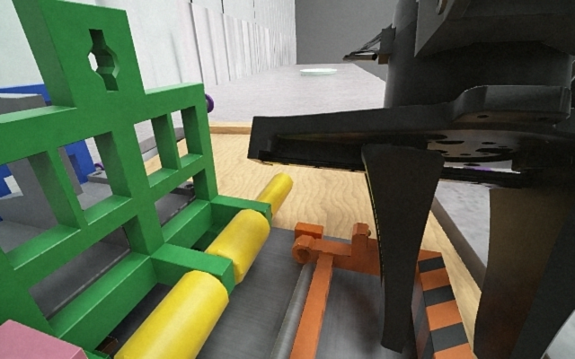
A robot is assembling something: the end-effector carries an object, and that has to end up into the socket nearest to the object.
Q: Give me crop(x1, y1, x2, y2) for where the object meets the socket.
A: crop(280, 230, 380, 330)
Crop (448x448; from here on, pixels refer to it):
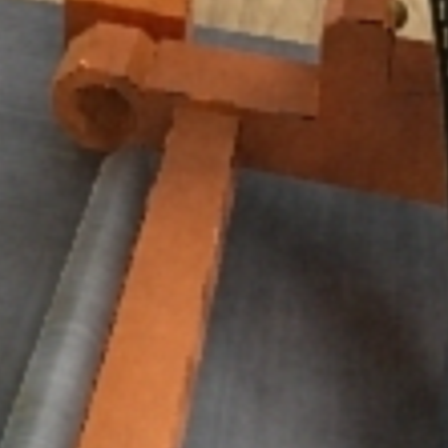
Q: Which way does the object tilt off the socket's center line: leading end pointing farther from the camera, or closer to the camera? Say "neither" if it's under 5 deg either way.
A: Farther
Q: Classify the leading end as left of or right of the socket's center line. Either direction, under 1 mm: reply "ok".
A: Right
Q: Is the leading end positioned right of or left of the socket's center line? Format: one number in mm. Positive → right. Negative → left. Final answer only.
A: +5.2
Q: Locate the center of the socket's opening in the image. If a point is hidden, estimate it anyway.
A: [102, 111]
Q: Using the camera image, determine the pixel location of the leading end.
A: [134, 151]
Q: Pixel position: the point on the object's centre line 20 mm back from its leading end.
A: [100, 253]
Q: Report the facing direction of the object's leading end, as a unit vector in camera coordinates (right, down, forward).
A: [0.25, -0.24, 0.94]
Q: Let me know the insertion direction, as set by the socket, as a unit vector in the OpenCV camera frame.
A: [0.30, -0.43, 0.85]
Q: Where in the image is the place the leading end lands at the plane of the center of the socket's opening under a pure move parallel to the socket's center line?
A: [140, 132]
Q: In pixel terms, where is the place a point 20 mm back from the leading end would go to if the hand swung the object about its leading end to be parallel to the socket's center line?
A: [92, 283]
